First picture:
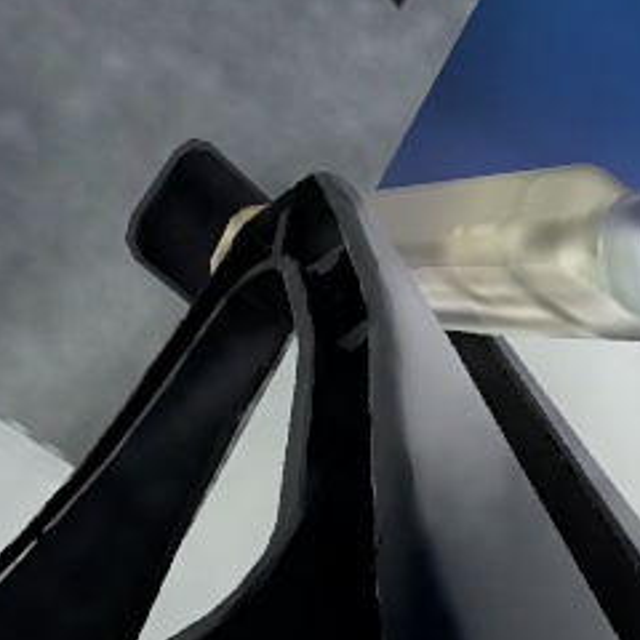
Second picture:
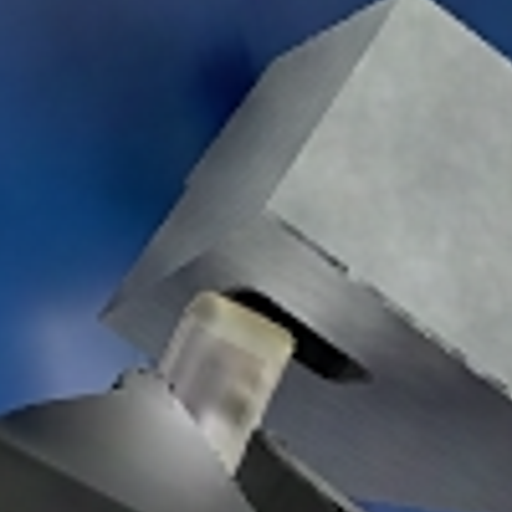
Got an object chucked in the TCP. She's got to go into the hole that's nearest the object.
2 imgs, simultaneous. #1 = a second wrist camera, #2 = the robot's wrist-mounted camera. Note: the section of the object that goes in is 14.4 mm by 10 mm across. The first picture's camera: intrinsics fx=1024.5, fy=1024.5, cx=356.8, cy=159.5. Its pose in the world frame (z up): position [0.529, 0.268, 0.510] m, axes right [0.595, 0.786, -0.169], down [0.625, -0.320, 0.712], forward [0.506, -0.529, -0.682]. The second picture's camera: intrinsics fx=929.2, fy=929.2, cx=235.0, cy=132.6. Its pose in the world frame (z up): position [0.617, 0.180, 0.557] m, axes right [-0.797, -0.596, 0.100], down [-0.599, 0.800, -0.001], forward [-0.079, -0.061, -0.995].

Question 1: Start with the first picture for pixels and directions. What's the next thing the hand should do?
Swing the object's back end 3 degrees toward the bottom of the picture and 6 degrees away from the viewer, pivoting on its leading end. Twist it 7 degrees clockwise, as seen from its back end. Move the object 3.3 mm toward the top of the picture and 5.9 mm toward the viewer. Then push it straight in.
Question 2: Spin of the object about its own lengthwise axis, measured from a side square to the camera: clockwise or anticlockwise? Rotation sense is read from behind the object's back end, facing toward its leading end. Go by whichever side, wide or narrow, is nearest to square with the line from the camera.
clockwise
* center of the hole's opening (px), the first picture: [217, 237]
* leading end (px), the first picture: [261, 267]
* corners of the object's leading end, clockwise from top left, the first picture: [232, 204], [319, 260], [290, 329], [198, 275]
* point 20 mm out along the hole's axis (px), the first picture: [328, 240]
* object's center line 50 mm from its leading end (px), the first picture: [584, 255]
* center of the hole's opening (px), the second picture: [291, 337]
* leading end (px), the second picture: [245, 313]
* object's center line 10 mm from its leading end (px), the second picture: [211, 384]
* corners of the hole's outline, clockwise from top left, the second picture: [215, 301], [251, 285], [375, 377], [327, 383]
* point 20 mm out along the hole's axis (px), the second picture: [210, 475]
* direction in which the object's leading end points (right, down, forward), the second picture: [0.42, -0.81, 0.42]
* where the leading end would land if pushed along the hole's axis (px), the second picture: [249, 307]
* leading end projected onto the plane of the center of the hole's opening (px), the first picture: [256, 267]
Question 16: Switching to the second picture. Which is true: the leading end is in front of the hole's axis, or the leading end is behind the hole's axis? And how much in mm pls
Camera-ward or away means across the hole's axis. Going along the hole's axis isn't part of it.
in front, 1.1 mm
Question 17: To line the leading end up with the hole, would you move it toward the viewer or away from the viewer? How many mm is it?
away, 1.1 mm
